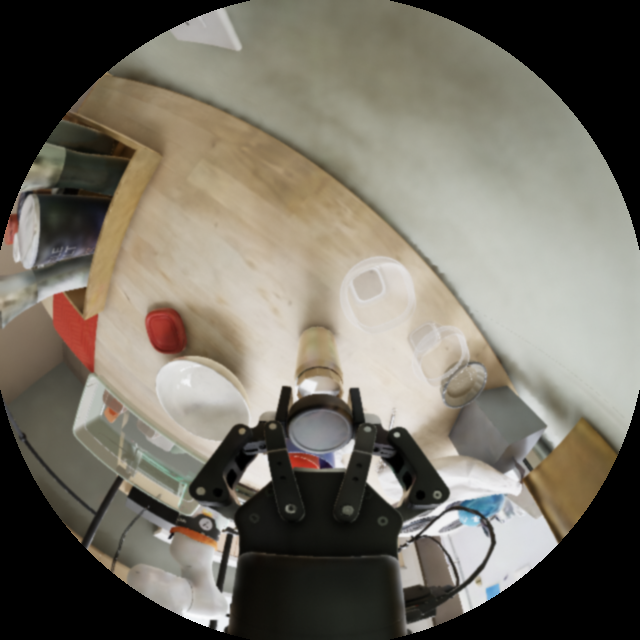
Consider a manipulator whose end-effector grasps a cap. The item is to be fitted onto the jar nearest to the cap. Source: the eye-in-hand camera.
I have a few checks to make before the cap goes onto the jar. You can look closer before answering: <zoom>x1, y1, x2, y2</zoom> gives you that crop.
<zoom>240, 330, 370, 460</zoom>
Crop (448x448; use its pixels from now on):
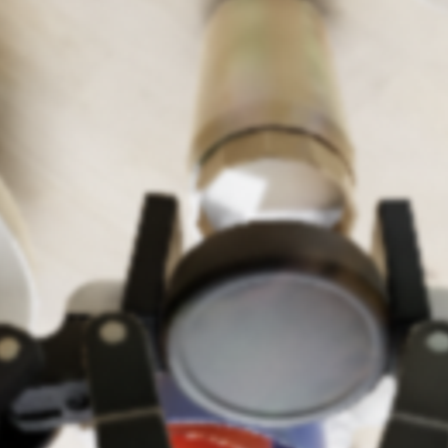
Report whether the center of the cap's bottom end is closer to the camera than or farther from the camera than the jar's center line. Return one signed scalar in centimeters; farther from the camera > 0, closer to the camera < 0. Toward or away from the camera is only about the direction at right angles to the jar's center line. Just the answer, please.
-0.29
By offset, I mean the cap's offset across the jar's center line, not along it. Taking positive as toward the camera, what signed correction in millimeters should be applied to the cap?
-2.9 mm
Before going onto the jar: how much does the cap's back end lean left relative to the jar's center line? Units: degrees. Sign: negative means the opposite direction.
-1
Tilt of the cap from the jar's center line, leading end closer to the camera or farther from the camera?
Farther
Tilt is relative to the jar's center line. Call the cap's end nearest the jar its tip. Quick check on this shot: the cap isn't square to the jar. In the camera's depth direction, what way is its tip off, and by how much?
Away from the camera, 8°
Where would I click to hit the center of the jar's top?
(273, 222)
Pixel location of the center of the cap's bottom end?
(276, 308)
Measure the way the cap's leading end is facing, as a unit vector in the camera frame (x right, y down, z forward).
[-0.03, -0.21, 0.98]
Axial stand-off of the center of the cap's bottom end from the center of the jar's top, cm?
3.36 cm
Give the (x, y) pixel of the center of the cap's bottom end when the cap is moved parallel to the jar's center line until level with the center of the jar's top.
(273, 213)
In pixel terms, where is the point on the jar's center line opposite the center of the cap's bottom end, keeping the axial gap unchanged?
(275, 317)
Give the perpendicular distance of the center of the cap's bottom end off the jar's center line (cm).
0.29
